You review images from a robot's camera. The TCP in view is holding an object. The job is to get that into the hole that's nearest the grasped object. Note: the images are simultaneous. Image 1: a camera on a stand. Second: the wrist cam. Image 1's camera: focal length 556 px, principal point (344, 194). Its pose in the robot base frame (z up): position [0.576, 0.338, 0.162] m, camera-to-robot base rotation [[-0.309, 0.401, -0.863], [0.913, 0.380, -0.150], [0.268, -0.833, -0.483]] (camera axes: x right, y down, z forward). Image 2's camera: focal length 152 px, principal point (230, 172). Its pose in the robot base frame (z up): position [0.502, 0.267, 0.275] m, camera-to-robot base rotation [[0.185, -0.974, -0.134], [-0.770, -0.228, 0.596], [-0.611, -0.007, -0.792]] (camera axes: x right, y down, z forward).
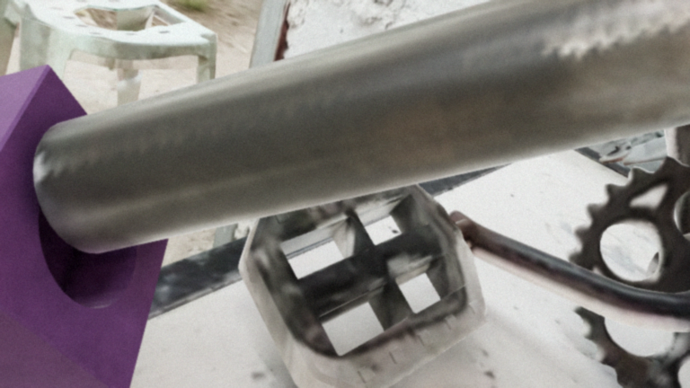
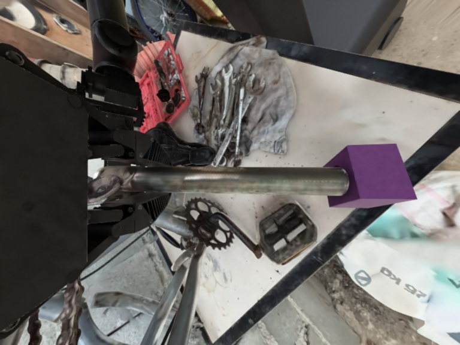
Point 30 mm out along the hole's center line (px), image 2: (306, 180)
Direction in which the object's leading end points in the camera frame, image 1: [-0.95, 0.21, 0.22]
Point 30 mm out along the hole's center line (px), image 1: (223, 209)
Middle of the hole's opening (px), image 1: (93, 233)
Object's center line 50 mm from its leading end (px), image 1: (313, 130)
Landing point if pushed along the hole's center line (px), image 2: (343, 181)
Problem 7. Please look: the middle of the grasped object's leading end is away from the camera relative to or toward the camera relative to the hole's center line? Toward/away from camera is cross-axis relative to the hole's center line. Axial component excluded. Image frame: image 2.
Toward
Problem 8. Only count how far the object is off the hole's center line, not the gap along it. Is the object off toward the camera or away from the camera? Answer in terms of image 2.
toward the camera
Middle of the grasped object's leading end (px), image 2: (339, 181)
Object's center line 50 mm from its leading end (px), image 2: (286, 180)
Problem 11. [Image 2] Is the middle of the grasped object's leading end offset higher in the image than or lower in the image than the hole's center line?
Lower
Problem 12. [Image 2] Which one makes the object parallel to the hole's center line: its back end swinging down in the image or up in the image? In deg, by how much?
Down, 1°
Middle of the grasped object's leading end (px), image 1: (84, 187)
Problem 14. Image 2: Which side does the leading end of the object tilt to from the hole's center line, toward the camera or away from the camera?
Away
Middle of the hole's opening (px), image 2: (336, 180)
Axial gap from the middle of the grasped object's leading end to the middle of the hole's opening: 3 mm
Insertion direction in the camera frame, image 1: [-0.97, 0.18, 0.18]
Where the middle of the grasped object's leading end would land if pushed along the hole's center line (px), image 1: (71, 190)
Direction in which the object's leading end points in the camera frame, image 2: [1.00, 0.01, -0.09]
